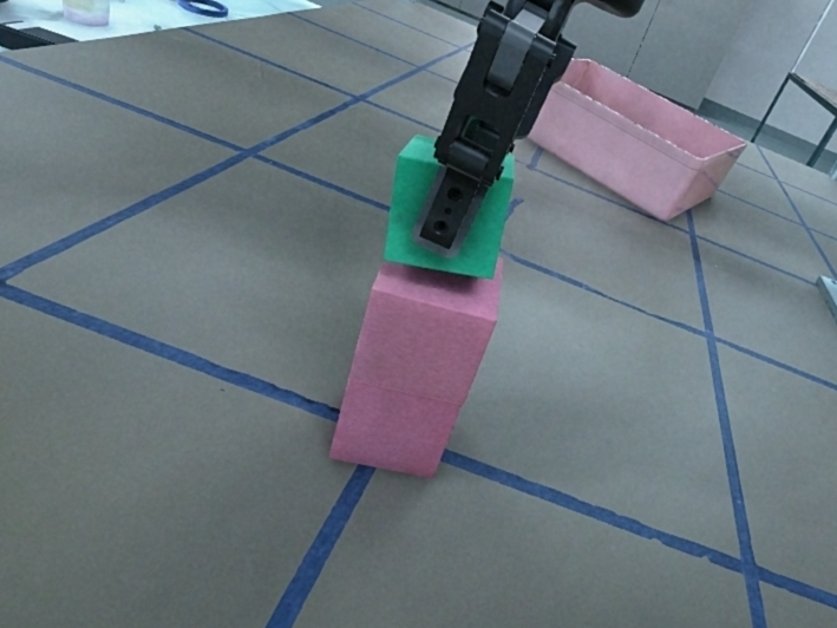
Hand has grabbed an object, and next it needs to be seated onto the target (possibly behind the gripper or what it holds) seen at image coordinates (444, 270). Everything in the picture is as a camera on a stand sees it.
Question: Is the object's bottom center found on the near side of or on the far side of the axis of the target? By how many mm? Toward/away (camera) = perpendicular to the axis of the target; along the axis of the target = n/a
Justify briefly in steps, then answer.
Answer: Bottom at [444, 251], target at [444, 270]
Gap along the axis ≈ 10.8 mm
Pushed straight on, it lands at [439, 268]
Its miss has a component of 0.5 px to the far side
Scale that way ≈ 1.11 px/mm
Offset = 0.5 / 1.11 = 0.5 mm
=> Far side, 0.5 mm
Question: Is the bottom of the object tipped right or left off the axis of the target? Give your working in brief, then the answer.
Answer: Bottom at [444, 251]
10 mm back along its center line: [448, 232]
If it were straight, that would be at [450, 234]
The difference has a component of 2.6 px left
At about 2.1 px/mm, that's 2.6 / 2.1 = 1.2 mm
Its top leans asin(1.2 / 10) = 7° that way, so its bottom points right
=> Right
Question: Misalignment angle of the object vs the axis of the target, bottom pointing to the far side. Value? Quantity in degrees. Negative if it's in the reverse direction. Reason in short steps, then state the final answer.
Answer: If it were straight, the object would be seen about 58° from end-on
It's seen about 67° from end-on
Its top leans 67 - 58 = 9° to the far side, so its bottom points to the near side
=> -9
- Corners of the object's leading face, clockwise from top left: [402, 225], [496, 243], [493, 280], [382, 261]
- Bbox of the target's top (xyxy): [370, 226, 503, 321]
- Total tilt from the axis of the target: 11°
